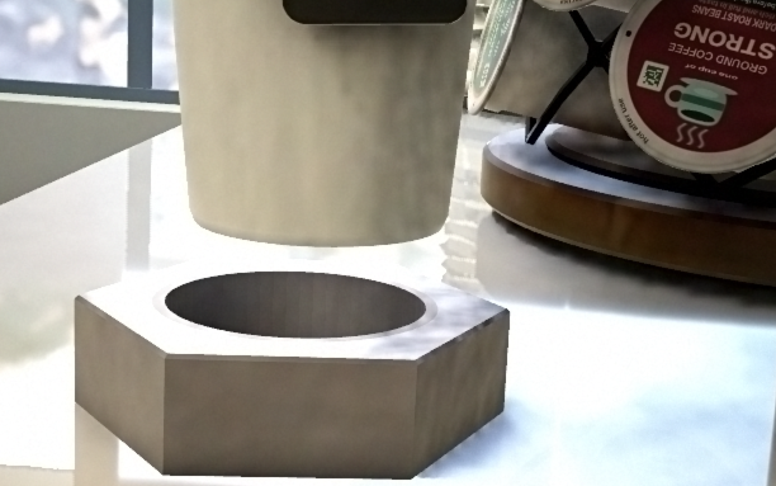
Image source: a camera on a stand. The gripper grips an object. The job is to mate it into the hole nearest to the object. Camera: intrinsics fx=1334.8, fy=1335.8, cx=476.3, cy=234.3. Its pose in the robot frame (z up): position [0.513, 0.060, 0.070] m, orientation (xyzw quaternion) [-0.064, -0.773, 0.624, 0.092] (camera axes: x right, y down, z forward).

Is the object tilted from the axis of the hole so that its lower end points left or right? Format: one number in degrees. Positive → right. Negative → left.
0.8
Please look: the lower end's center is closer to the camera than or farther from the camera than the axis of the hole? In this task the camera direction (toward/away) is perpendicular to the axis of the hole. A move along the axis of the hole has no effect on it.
closer
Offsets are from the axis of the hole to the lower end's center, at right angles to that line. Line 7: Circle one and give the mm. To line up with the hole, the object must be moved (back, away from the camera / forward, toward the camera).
Back, away from the camera, 11.2 mm
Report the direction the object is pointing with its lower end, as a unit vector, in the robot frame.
[-0.01, 0.00, -1.00]
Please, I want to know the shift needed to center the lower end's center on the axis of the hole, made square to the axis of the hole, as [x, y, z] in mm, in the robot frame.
[1.7, -11.4, 0.0]
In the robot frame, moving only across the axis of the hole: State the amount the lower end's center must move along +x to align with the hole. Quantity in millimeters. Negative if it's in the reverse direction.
1.7
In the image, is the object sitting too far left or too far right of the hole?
Right
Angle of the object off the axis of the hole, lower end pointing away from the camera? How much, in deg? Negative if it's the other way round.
0.2
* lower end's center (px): (319, 222)
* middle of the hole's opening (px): (296, 301)
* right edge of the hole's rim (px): (426, 305)
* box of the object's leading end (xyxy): [190, 199, 445, 250]
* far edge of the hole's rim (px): (298, 271)
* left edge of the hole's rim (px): (164, 297)
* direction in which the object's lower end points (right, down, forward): [-0.05, 0.98, 0.21]
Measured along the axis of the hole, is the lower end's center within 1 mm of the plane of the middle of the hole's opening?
no
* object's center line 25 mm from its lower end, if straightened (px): (326, 46)
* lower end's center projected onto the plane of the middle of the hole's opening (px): (315, 322)
